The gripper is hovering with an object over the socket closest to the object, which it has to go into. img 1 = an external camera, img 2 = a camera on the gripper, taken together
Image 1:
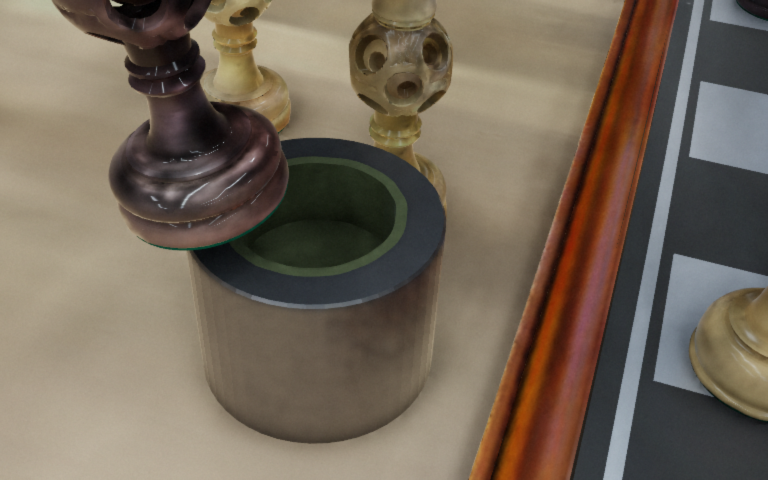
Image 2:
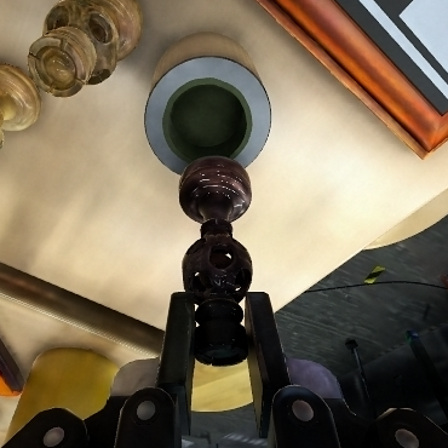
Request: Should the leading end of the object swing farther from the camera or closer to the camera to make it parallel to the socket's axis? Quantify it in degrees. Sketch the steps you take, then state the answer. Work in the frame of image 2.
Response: Leading end at (214, 184)
50 mm back along its center line: (218, 281)
If it were straight, that would be at (221, 266)
The difference has a component of 15.6 px farther from the camera
At about 2.13 px/mm, that's 15.6 / 2.13 = 7.3 mm
Its tail end leans asin(7.3 / 50) = 8° that way, so its leading end points closer to the camera
So: Farther, 8°

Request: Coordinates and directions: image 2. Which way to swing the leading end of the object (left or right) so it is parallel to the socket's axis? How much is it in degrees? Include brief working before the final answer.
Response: Leading end at (214, 184)
50 mm back along its center line: (218, 281)
If it were straight, that would be at (221, 266)
The difference has a component of 4.4 px left
At about 3.05 px/mm, that's 4.4 / 3.05 = 1.4 mm
Its tail end leans asin(1.4 / 50) = 2° that way, so its leading end points right
So: Left, 2°

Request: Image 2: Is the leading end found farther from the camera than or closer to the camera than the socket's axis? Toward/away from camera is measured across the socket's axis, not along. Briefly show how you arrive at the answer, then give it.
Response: Image 2: leading end at (214, 184), socket at (207, 126)
Image 1: leading end at (207, 194), socket at (315, 212)
Let g be the gap along the axis, d the offset away from image 2's camera, and s the offset to the right in image 2
s ≈ 0.9 mm
In image 2 it looks 23.6 mm out along the axis: 0.39 g + 0.92 d - 0.01 s = 23.6
In image 1 it looks 3.6 mm out along the axis: 0.77 g - 0.21 d - 0.61 s = 3.6
Solving: g = 11.1 mm, d = 21.0 mm
So: Farther

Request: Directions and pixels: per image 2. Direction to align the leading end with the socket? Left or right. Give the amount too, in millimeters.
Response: Left, 0.9 mm
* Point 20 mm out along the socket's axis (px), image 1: (314, 128)
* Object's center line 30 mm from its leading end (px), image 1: (162, 52)
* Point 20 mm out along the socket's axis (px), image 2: (209, 148)
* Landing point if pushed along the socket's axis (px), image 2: (213, 171)
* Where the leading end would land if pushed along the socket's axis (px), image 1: (213, 239)
